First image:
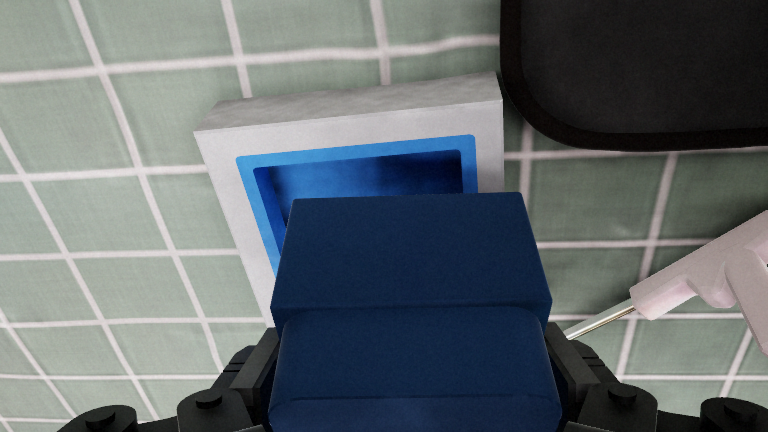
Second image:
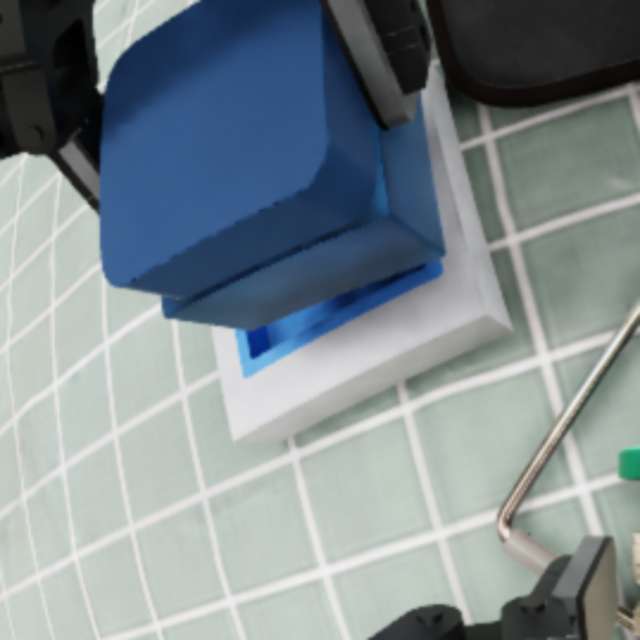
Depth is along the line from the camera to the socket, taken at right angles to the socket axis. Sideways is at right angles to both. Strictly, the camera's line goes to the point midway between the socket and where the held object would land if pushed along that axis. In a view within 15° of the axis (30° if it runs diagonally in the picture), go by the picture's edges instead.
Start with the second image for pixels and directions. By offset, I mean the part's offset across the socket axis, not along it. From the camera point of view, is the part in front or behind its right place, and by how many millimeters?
In front, 10 mm

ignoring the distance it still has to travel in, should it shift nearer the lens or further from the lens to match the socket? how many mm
further from the lens, 10 mm

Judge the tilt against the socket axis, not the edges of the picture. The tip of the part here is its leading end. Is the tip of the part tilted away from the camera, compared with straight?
Yes

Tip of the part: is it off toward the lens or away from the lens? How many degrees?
Away from the lens, 7.2°

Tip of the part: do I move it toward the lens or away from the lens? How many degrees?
Toward the lens, 7.2°

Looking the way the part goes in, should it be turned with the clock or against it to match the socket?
Against it

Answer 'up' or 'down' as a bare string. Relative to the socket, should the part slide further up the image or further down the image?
down

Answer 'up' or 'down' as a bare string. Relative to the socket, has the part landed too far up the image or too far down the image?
up

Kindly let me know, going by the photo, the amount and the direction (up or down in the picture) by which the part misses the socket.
Up, 9 mm

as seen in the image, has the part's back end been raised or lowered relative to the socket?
it's been lowered.

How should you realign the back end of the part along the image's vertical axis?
Tilt it up

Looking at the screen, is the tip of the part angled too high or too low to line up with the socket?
Too high
